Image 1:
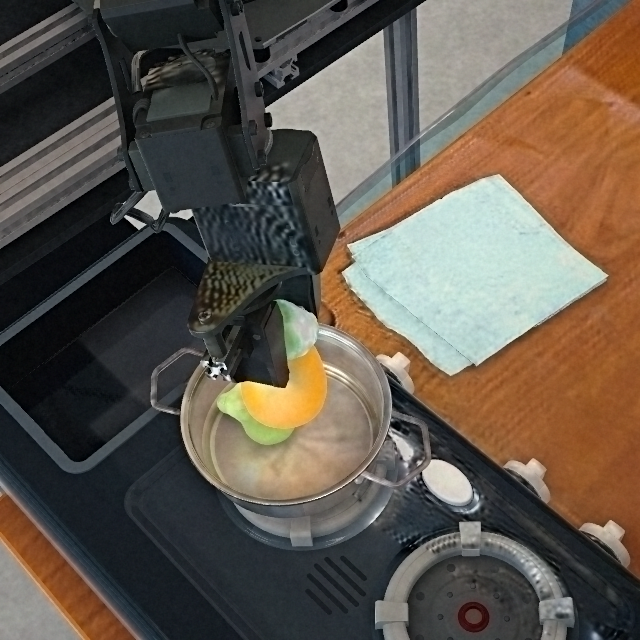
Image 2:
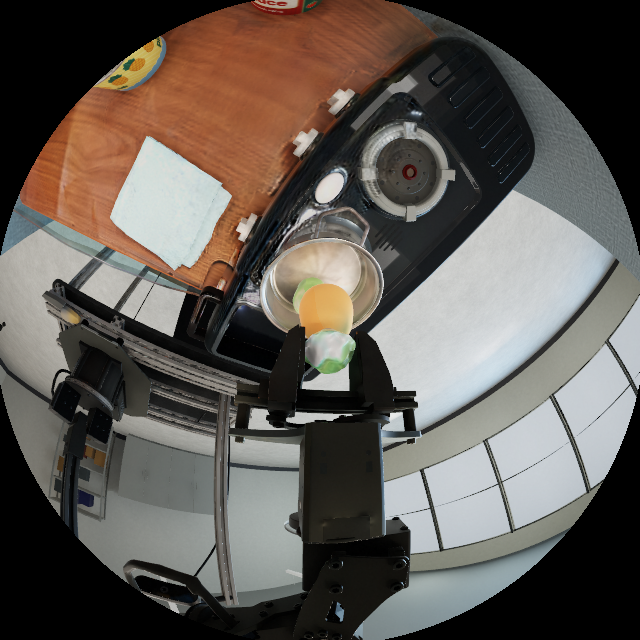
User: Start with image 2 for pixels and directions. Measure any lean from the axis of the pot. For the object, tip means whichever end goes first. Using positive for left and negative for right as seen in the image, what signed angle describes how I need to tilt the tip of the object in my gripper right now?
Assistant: 6°
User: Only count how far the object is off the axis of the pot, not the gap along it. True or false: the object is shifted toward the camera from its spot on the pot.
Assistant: True
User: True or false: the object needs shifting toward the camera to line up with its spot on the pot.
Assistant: False
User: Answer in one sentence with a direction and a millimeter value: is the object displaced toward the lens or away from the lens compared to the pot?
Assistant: It is displaced 1.0 mm toward the lens.
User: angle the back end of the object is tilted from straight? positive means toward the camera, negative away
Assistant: +5°
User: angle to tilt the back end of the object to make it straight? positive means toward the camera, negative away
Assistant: -5°
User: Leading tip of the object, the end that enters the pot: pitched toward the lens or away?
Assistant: Away
